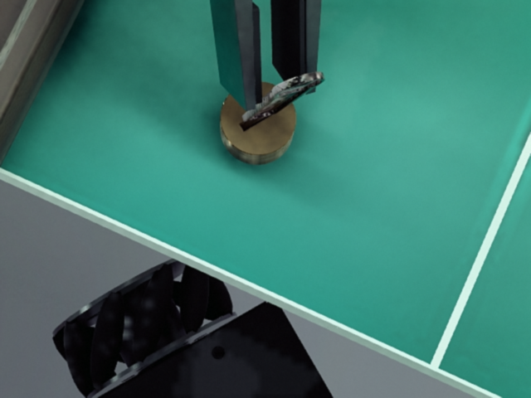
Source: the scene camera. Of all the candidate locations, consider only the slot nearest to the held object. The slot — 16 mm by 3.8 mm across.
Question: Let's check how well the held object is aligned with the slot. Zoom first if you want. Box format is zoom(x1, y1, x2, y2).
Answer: zoom(210, 70, 310, 170)
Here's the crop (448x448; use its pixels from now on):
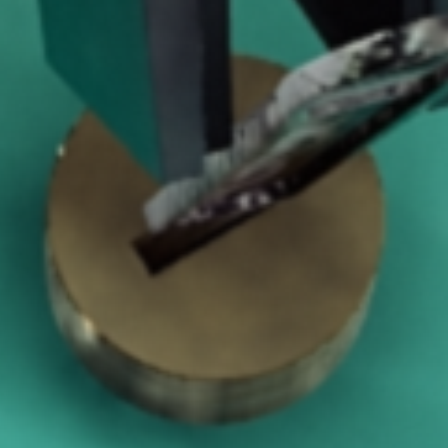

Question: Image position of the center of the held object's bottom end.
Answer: (220, 200)

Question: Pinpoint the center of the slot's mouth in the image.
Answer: (216, 214)

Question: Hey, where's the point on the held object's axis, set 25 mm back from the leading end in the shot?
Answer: (311, 131)

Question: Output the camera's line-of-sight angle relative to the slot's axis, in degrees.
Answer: 13.2 degrees

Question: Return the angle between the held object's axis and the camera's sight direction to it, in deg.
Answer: 23.2 degrees

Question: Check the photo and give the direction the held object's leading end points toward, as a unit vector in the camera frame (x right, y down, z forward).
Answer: [-0.32, 0.18, 0.93]

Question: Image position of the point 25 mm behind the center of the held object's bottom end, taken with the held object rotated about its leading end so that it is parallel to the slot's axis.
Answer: (228, 134)

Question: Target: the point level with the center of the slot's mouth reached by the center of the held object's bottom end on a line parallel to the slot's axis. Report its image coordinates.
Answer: (219, 210)

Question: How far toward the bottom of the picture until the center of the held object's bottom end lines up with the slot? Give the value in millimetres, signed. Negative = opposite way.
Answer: 0.4

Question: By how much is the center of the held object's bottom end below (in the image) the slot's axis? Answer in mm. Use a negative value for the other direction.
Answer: -0.4

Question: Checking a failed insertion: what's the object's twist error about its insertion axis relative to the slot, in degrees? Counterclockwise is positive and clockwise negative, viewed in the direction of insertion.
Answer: -12.8°

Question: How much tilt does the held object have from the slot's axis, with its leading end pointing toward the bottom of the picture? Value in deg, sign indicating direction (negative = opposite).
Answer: 1.3

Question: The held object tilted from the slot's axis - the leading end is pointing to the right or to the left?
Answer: Left

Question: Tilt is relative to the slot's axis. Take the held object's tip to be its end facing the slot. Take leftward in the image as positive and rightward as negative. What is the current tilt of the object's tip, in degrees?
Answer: 16.5°
